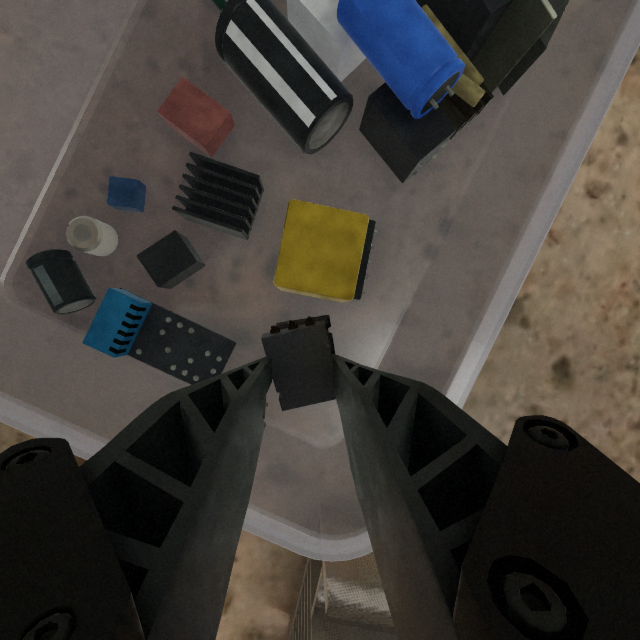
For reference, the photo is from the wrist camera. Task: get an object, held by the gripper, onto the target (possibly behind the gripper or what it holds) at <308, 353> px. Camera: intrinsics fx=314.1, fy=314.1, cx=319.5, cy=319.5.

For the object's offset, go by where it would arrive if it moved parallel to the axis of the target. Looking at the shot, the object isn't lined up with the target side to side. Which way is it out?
Left
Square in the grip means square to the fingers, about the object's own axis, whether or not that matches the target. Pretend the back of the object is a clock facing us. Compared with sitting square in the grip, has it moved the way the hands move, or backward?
It has moved backward, 12.2°.
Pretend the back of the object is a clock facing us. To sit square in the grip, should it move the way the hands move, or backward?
It should move the way the hands move, 12.2°.
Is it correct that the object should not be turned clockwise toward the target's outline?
No
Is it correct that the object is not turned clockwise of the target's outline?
Yes
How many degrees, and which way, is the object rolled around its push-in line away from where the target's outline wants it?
4.3° counterclockwise.
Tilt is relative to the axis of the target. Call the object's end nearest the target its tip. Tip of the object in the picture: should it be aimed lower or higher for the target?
lower
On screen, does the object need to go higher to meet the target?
Yes
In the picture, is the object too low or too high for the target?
It's too low in the picture.
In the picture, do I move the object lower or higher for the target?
Move it higher in the picture.
